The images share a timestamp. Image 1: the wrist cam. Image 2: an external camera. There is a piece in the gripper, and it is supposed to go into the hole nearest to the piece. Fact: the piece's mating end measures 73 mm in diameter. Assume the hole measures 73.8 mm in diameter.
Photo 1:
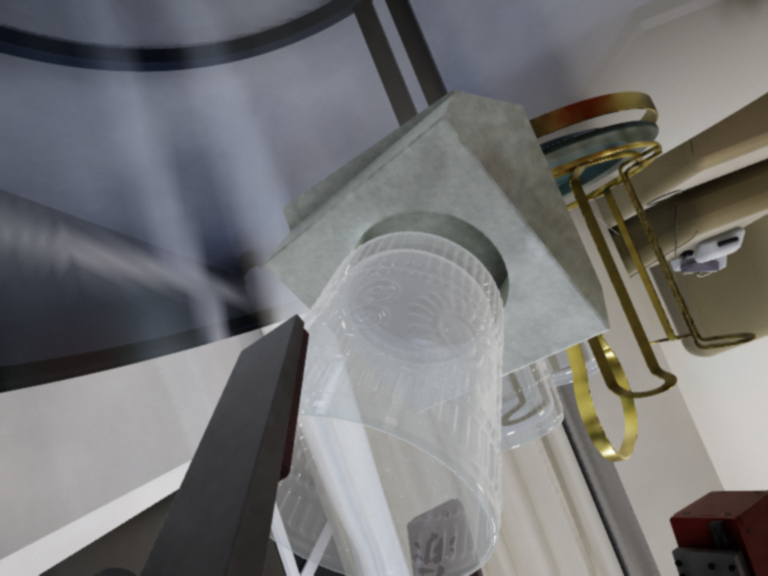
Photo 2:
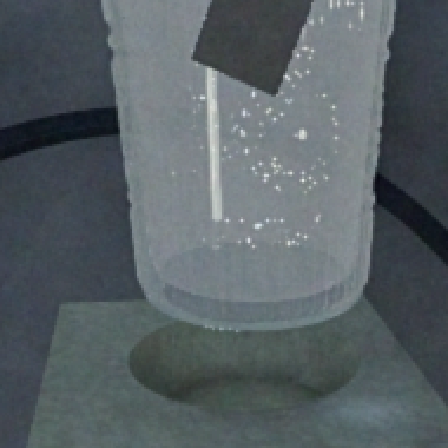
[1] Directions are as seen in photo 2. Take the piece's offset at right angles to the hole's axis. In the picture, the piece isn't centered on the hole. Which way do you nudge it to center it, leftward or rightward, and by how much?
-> Leftward, 2.4 mm
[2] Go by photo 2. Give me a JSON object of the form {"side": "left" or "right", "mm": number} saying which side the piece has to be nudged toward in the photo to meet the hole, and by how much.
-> {"side": "left", "mm": 2.4}
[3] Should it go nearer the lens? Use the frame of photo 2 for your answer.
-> Yes
